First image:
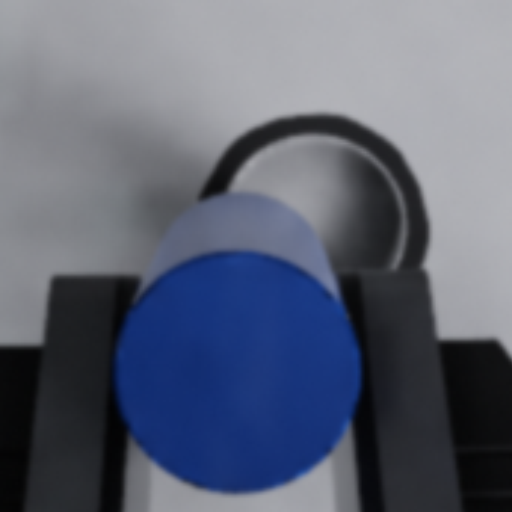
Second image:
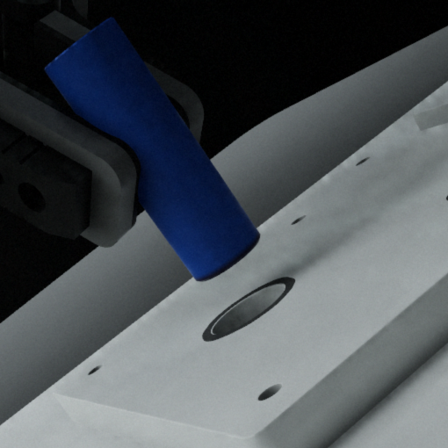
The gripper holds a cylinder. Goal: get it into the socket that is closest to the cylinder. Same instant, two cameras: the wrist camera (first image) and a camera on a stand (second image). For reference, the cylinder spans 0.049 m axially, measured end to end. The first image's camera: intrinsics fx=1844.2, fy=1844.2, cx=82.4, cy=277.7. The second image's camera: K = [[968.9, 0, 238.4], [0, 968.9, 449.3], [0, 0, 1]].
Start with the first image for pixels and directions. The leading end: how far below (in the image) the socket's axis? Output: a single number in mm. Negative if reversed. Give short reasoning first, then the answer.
Leading end at (240, 279), socket at (312, 226)
Gap along the axis ≈ 9.0 mm
Pushed straight in, it lands at (245, 269)
Its miss has a component of 43.5 px down in the image
Scale that way ≈ 10.45 px/mm
Offset = 43.5 / 10.45 = 4.2 mm
So: 4.2

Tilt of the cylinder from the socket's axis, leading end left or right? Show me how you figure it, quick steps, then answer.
Leading end at (240, 279)
30 mm back along its center line: (238, 329)
If it were straight, that would be at (219, 321)
The difference has a component of 18.6 px right
At about 13.39 px/mm, that's 18.6 / 13.39 = 1.4 mm
Its back end leans asin(1.4 / 30) = 3° that way, so its leading end points left
So: left
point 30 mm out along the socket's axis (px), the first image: (306, 256)
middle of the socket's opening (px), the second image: (247, 308)
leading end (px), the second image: (229, 259)
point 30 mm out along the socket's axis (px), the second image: (164, 177)
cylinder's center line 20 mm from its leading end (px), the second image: (170, 175)
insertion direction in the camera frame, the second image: [0.53, 0.77, 0.35]
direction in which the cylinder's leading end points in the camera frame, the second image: [0.57, 0.74, 0.36]
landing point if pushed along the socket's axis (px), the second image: (252, 295)

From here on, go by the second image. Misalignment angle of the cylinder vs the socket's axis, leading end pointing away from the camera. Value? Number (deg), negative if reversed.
1

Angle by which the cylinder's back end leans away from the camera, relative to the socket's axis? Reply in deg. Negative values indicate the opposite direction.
-1
